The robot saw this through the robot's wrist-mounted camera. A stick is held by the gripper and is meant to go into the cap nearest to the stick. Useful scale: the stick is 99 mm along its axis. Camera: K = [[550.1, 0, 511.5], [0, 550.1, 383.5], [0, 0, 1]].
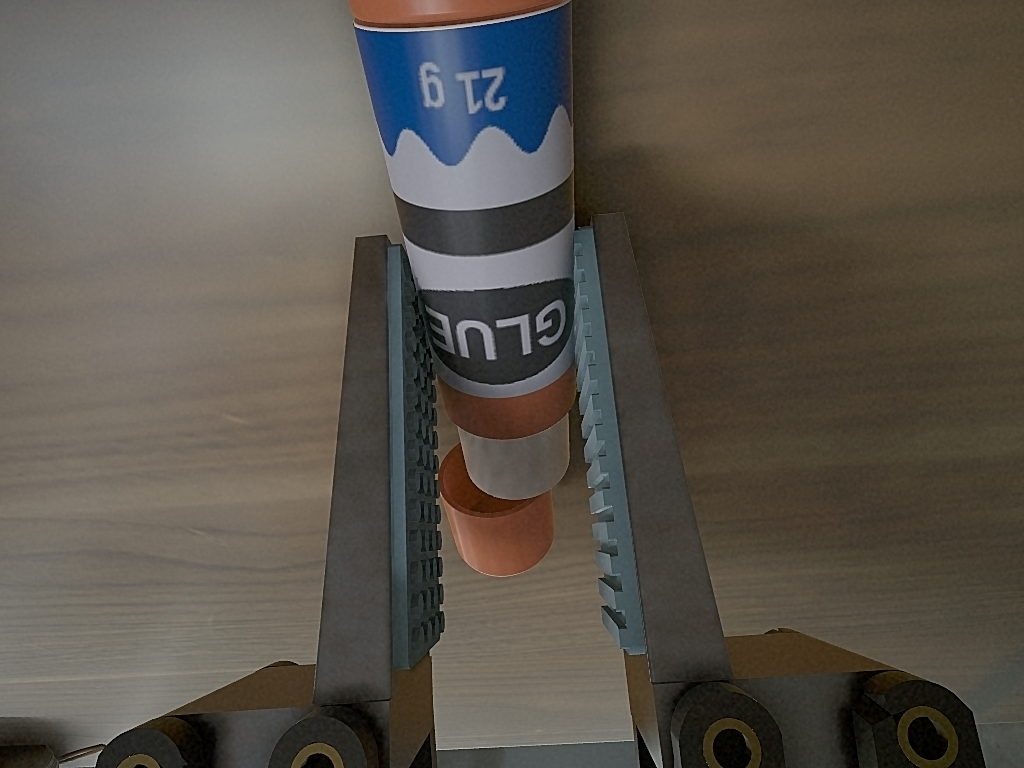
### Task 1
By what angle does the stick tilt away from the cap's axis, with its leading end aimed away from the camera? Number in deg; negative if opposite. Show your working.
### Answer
If it were straight, the stick would be seen about 42° from end-on
It's seen about 41° from end-on
Its tail end leans 42 - 41 = 1° toward the camera, so its leading end points away from the camera
Answer: 1

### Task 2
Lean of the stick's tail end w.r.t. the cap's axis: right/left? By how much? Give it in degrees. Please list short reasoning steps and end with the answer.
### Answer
Leading end at [517, 457]
50 mm back along its center line: [492, 253]
If it were straight, that would be at [488, 249]
The difference has a component of 3.0 px right
At about 6.2 px/mm, that's 3.0 / 6.2 = 0.5 mm
Its tail end leans asin(0.5 / 50) = 1° that way, so its leading end points left
Answer: right, 1°

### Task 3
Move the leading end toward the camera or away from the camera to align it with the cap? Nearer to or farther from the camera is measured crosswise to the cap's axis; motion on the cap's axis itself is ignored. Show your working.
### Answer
Leading end at [517, 457], cap at [493, 470]
Gap along the axis ≈ 5.8 mm
Pushed straight in, it lands at [519, 474]
Its miss has a component of 8.2 px toward the camera
Scale that way ≈ 3.34 px/mm
Offset = 8.2 / 3.34 = 2.5 mm
Answer: away

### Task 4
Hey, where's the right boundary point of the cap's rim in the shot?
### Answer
[543, 462]

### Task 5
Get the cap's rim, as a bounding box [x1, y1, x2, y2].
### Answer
[443, 434, 543, 512]

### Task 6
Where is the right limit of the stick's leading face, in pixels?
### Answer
[568, 449]

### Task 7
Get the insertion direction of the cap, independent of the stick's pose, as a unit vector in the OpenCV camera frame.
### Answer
[0.10, 0.76, 0.64]

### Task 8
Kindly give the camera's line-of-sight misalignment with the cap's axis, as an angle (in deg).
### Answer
41°

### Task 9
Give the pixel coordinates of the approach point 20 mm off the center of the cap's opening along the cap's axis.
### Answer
[481, 407]

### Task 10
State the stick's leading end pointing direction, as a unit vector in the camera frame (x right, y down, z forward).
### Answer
[0.09, 0.74, 0.66]
